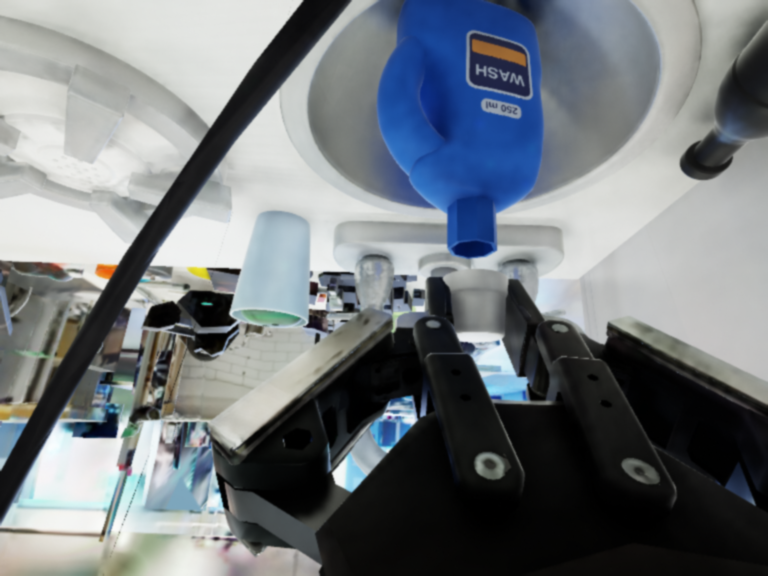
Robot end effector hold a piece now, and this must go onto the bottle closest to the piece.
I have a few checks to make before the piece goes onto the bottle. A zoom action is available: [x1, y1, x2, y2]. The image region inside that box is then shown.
[370, 180, 550, 360]
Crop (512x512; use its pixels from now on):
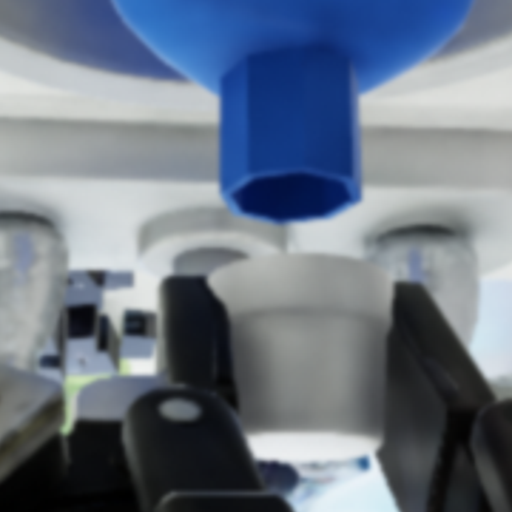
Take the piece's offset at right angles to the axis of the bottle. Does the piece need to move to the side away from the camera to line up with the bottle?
Yes
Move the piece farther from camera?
Yes
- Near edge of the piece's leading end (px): (296, 251)
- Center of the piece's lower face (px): (297, 283)
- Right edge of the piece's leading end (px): (392, 281)
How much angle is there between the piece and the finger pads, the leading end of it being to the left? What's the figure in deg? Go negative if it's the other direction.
-1
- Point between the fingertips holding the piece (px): (286, 337)
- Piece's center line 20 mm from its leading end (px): (299, 426)
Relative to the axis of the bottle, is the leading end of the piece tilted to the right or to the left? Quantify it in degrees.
0°
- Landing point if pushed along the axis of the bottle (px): (294, 193)
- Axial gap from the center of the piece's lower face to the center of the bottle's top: 14 mm
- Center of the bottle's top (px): (290, 197)
